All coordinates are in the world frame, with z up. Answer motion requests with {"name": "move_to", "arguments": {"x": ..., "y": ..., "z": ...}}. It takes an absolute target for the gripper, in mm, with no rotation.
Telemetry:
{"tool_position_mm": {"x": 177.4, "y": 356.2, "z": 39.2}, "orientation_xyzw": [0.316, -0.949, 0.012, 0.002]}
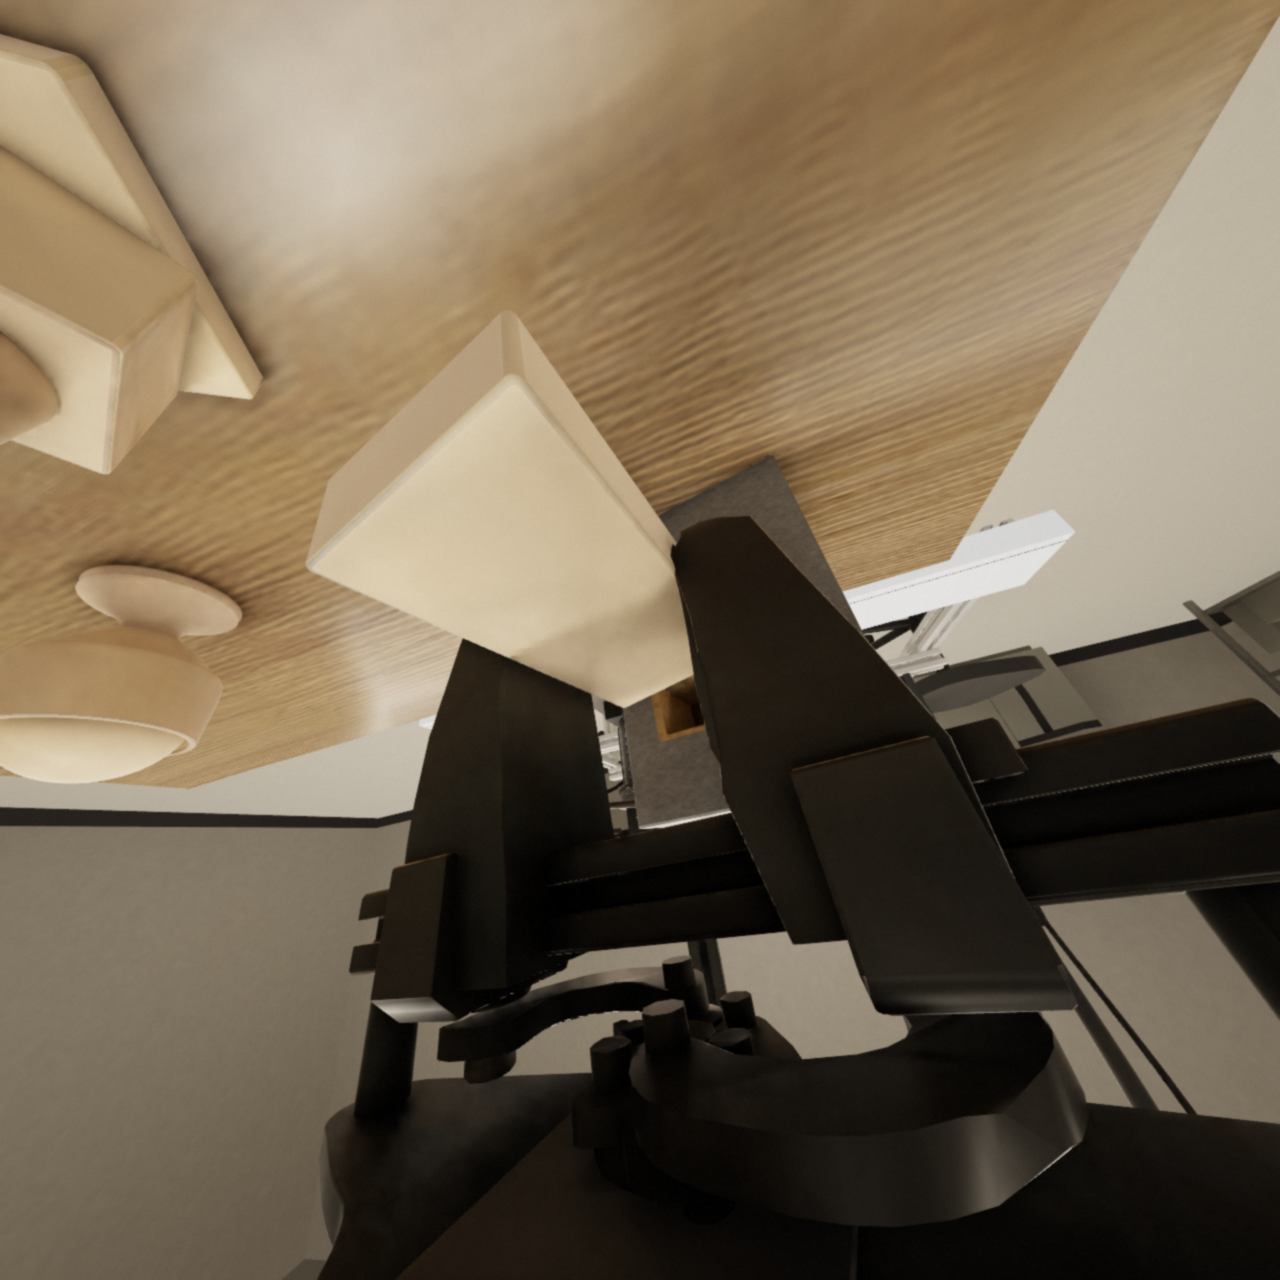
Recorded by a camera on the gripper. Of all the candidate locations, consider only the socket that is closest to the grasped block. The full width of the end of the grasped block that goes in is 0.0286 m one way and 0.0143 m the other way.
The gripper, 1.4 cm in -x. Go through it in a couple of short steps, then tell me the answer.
Now at {"x": 177.4, "y": 356.2, "z": 39.2}
Move by {"x": -14.0, "y": 0.0, "z": 0.0}
x: 177.4 - 14.0 = 163.4
y: 356.2 + 0.0 = 356.2
z: 39.2 + 0.0 = 39.2
Answer: {"name": "move_to", "arguments": {"x": 163.4, "y": 356.2, "z": 39.2}}
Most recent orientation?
[0.316, -0.949, 0.012, 0.002]
